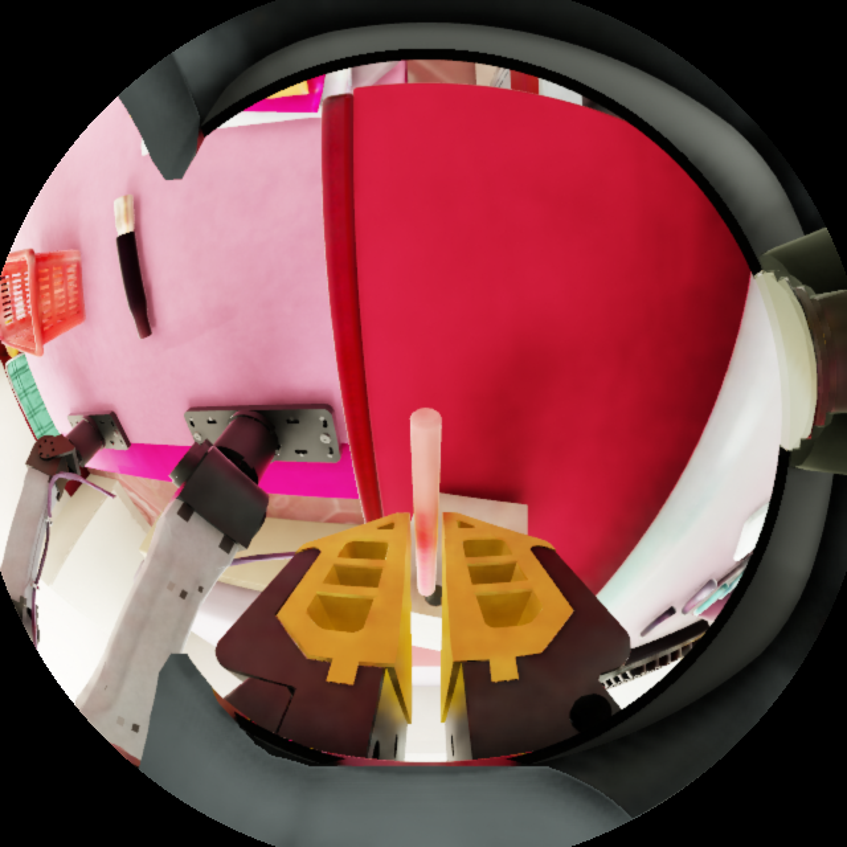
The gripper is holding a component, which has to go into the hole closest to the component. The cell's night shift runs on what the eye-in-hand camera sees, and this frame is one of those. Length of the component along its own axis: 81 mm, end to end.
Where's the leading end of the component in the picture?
(426, 588)
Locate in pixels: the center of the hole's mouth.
(435, 595)
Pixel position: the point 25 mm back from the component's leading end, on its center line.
(426, 556)
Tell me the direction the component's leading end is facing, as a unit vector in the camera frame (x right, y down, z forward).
[0.01, 0.84, 0.54]
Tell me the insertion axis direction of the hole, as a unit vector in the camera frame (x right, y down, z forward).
[0.01, 0.83, 0.56]
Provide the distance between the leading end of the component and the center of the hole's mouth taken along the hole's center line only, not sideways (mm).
5.7
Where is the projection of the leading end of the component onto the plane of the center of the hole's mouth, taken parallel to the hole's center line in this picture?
(426, 593)
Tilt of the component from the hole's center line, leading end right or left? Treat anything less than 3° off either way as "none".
none
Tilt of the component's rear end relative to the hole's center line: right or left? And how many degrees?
0°
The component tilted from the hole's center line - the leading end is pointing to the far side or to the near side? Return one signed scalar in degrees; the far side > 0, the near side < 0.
-1
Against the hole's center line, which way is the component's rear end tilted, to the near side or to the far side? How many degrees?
1° to the far side
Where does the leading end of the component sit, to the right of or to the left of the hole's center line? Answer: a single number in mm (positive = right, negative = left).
-3.8
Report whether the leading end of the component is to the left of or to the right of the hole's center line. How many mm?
3.8 mm left
